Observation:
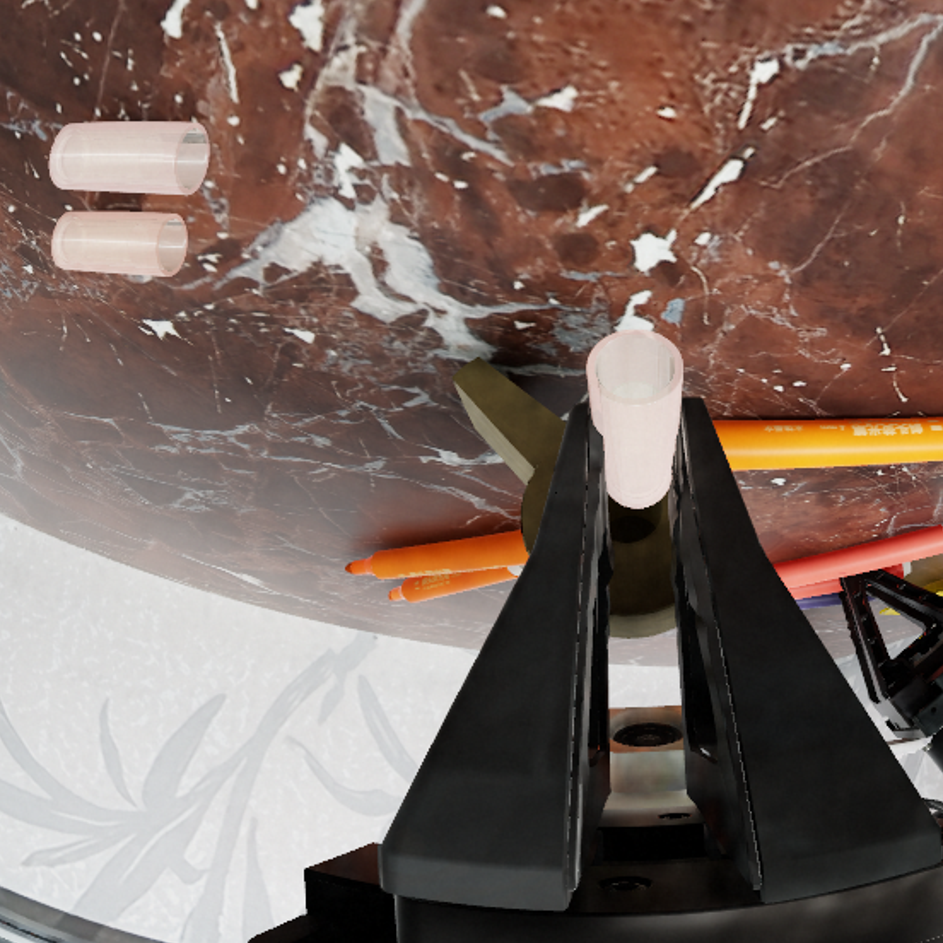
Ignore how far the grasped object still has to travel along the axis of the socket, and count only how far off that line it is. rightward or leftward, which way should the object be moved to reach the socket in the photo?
leftward
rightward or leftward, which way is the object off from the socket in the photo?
rightward
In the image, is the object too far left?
No
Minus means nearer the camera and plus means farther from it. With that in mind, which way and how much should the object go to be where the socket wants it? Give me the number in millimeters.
-1.5 mm
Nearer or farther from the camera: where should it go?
nearer
